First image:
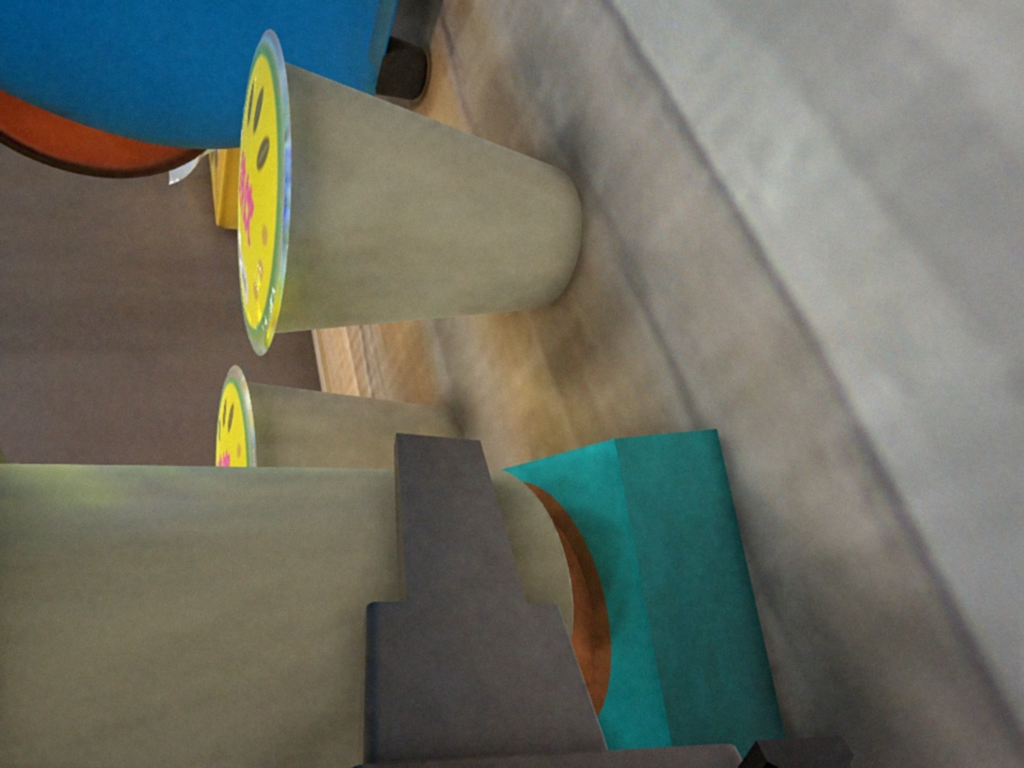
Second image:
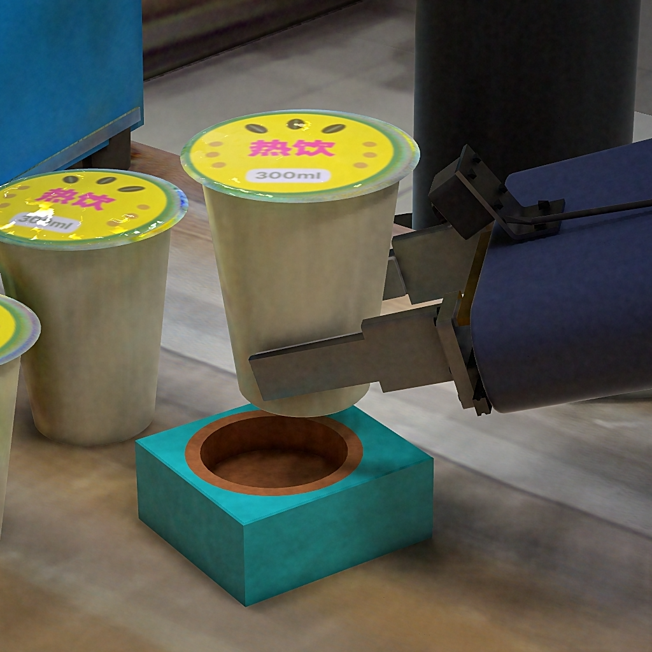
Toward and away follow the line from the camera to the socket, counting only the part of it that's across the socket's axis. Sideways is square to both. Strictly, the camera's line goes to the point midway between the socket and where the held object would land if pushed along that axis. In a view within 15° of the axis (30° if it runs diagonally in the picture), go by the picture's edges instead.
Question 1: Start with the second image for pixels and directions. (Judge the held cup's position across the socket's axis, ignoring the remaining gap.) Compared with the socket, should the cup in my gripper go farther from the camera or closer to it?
It should go closer to the camera.
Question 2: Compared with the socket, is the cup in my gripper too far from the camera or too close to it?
It's too far from the camera.
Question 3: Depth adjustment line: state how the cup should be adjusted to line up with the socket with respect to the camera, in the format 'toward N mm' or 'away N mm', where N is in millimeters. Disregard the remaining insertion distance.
toward 23 mm
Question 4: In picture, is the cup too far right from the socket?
Yes
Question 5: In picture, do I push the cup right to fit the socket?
No
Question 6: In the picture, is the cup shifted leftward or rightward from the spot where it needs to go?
It's shifted rightward.
